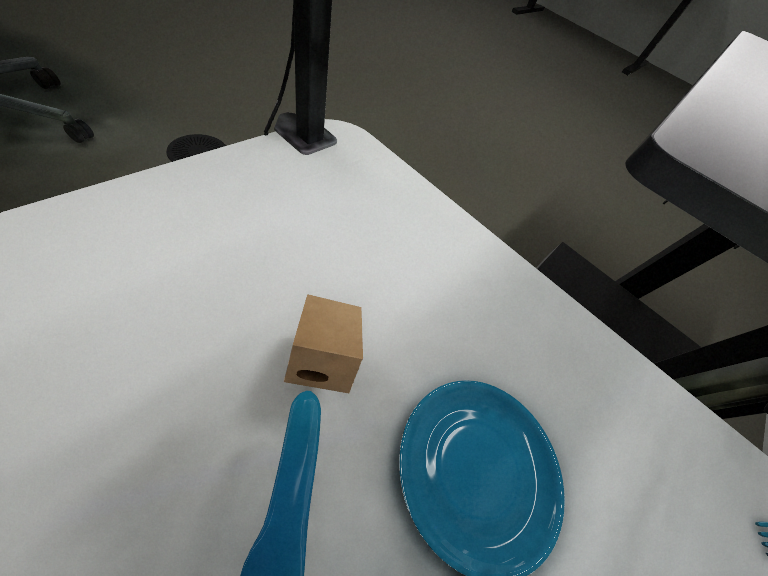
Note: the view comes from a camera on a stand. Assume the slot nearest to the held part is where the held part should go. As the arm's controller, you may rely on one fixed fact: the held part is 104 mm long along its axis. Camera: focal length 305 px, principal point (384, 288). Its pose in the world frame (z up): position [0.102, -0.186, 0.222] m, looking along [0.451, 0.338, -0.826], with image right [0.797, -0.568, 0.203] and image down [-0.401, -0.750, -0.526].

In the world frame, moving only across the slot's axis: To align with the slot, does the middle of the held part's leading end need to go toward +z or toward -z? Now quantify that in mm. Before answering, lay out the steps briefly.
Move to the right ≈ 0.5 mm, along [0.79, -0.62, -0.04]
Move further from the camera ≈ 3.3 mm, along [-0.34, -0.37, -0.87]
z: 0.5 × -0.04 + 3.3 × -0.87 = -2.9 mm
Final answer: -z, 2.9 mm
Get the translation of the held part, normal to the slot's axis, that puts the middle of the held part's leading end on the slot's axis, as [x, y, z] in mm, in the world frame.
[-0.7, -1.5, -2.9]
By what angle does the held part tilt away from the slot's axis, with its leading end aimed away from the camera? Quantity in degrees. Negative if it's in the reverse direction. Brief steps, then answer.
Leading end at (308, 392)
50 mm back along its center line: (283, 547)
If it were straight, that would be at (282, 539)
The difference has a component of 9.1 px further from the camera
At about 1.92 px/mm, that's 9.1 / 1.92 = 4.7 mm
Its back end leans asin(4.7 / 50) = 5° that way, so its leading end points nearer to the camera
Final answer: -5
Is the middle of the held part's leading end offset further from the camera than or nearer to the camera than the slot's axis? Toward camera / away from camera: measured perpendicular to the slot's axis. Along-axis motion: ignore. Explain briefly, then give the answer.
Leading end at (308, 392), slot at (312, 376)
Gap along the axis ≈ 12.6 mm
Pushed straight in, it lands at (312, 370)
Its miss has a component of 5.6 px nearer to the camera
Scale that way ≈ 1.7 px/mm
Offset = 5.6 / 1.7 = 3.3 mm
Final answer: nearer
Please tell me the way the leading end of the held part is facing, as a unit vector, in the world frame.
[0.54, 0.73, -0.41]
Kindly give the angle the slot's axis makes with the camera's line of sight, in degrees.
44 degrees
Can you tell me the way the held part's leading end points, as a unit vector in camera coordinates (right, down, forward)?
[-0.07, -0.55, 0.83]
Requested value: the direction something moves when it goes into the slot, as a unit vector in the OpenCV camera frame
[-0.08, -0.47, 0.88]
